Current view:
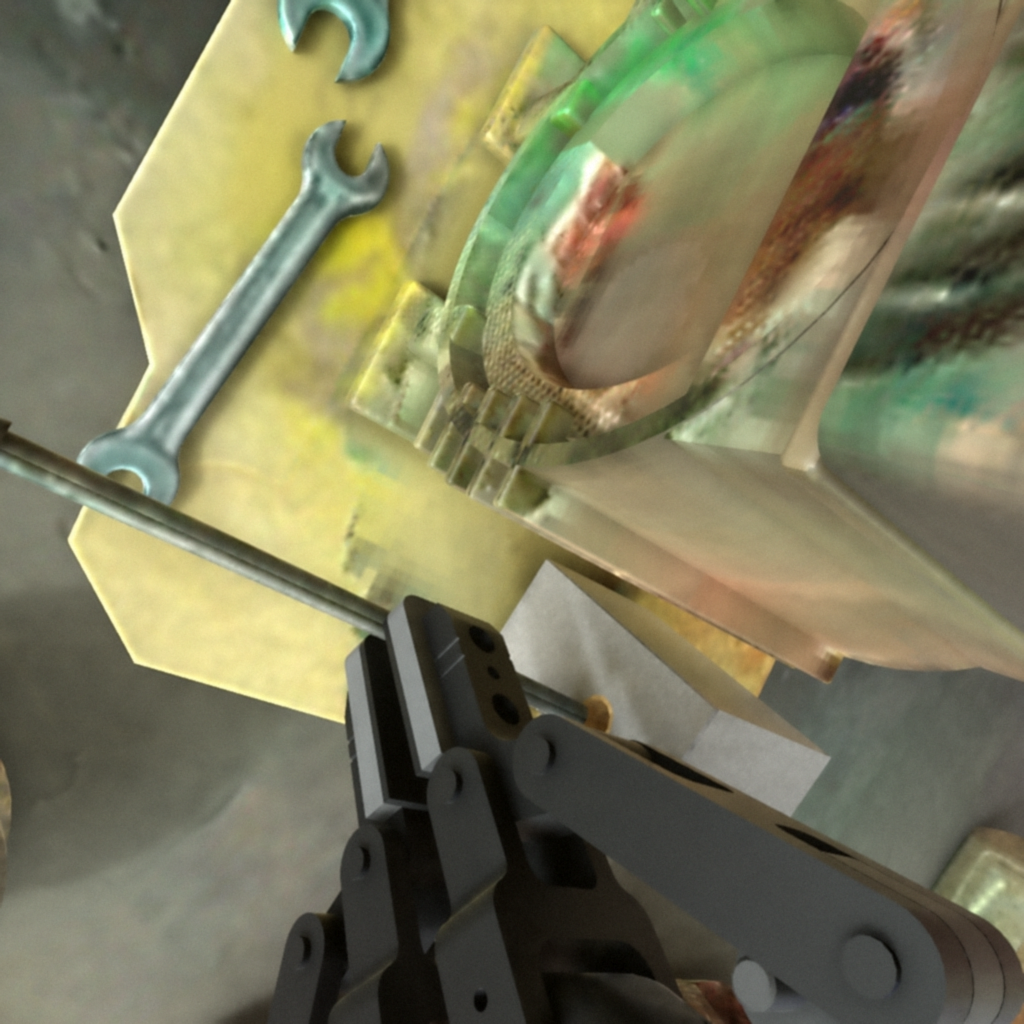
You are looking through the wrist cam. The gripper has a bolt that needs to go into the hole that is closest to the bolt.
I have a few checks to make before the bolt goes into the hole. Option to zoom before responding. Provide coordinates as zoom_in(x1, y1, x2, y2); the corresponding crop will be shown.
zoom_in(500, 630, 650, 780)
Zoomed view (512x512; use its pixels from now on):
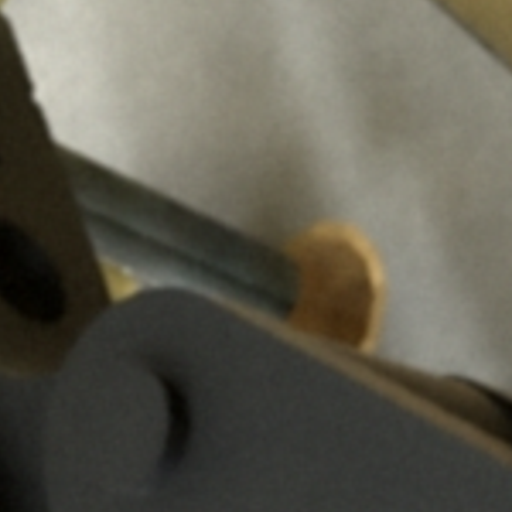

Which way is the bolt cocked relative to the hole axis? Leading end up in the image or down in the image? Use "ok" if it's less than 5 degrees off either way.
ok

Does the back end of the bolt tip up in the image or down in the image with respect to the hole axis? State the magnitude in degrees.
up, 4 degrees

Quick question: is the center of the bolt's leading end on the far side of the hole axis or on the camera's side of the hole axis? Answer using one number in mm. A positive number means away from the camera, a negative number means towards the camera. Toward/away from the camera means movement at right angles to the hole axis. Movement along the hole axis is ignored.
4.8

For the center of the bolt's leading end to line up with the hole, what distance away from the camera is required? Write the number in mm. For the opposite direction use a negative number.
-4.8

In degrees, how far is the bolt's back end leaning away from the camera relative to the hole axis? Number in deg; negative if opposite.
0
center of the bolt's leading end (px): x=272, y=290
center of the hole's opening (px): x=318, y=310
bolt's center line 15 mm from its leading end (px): x=124, y=222
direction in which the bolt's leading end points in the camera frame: [0.72, 0.45, 0.53]
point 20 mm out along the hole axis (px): x=111, y=235
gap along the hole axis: 0.2 mm
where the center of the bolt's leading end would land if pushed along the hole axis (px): x=274, y=291
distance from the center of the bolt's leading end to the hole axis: 4.8 mm
